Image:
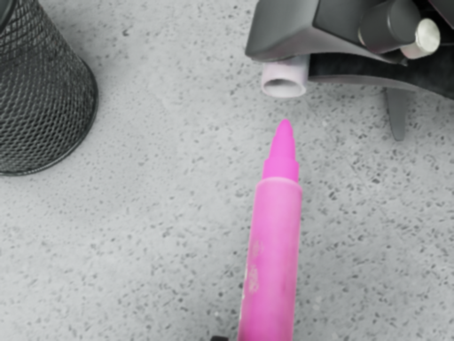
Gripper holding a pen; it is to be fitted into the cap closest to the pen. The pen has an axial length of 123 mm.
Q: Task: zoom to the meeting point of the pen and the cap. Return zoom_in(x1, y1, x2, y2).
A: zoom_in(210, 50, 360, 200)
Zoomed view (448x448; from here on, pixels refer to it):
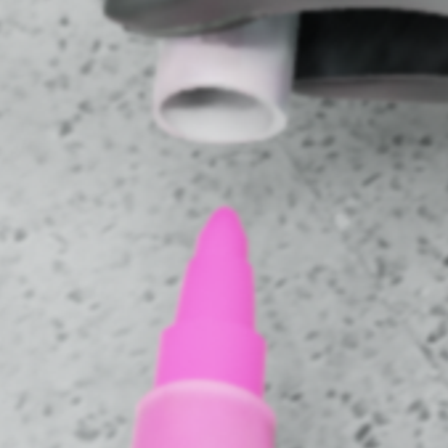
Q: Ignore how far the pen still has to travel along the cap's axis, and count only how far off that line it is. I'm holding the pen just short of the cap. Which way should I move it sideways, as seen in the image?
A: Left.
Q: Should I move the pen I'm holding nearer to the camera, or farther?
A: I should move it nearer.
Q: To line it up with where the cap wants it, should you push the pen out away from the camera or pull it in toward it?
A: Pull in
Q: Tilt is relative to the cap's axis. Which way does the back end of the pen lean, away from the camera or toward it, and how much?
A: Toward the camera, 9 degrees.
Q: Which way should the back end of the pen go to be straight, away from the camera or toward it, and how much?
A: Away from the camera, 9 degrees.
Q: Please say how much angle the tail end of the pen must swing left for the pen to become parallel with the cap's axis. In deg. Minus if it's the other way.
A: 1
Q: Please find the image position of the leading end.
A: (225, 208)
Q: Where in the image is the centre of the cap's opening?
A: (216, 114)
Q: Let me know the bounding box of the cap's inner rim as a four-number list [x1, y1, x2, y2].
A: [160, 87, 273, 140]
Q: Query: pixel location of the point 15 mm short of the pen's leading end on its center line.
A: (214, 325)
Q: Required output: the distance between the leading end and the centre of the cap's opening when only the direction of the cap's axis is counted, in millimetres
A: 7.5
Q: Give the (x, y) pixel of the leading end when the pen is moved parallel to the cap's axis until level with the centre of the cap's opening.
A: (232, 148)
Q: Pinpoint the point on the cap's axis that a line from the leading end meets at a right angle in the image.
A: (209, 177)
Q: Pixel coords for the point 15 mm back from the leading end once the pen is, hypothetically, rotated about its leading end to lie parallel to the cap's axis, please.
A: (211, 333)
